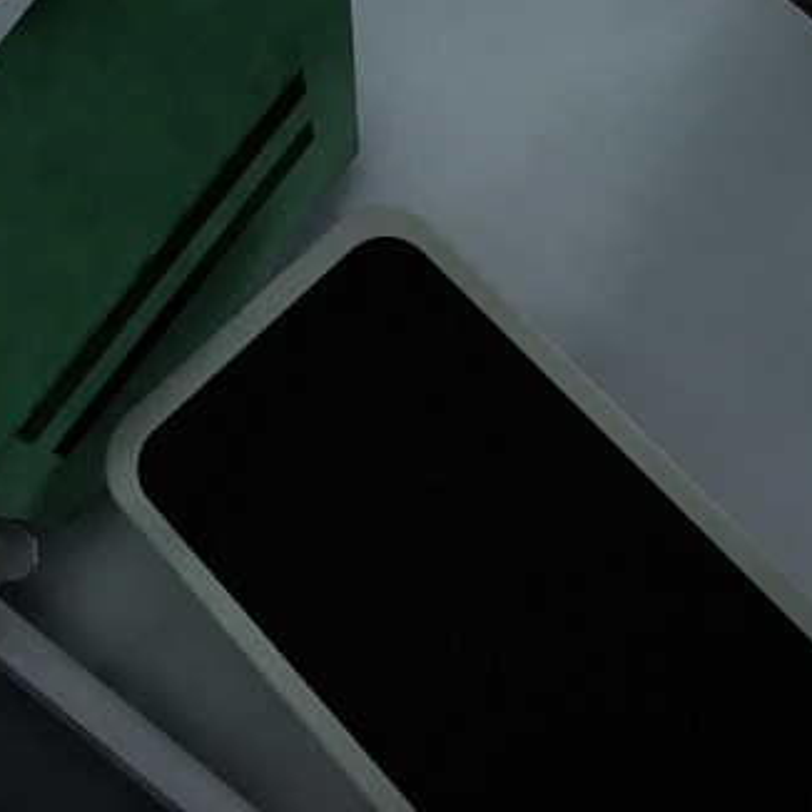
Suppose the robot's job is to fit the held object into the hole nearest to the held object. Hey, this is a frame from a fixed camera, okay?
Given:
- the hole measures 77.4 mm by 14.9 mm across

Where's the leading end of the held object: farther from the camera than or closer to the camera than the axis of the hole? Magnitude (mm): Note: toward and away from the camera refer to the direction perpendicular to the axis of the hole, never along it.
Can't tell exactly from this view: probably between 7 mm closer and 3 mm farther. A closer look or another angle would help.
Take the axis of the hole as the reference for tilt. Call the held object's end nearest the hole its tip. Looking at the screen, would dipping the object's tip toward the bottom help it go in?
Yes
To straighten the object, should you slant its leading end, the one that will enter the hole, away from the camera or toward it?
toward
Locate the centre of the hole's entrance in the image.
(186, 290)
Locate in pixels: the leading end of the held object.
(236, 324)
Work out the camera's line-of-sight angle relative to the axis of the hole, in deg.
78°
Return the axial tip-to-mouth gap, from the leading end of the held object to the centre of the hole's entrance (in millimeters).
11 mm
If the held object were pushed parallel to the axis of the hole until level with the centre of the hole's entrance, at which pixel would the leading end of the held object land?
(189, 288)
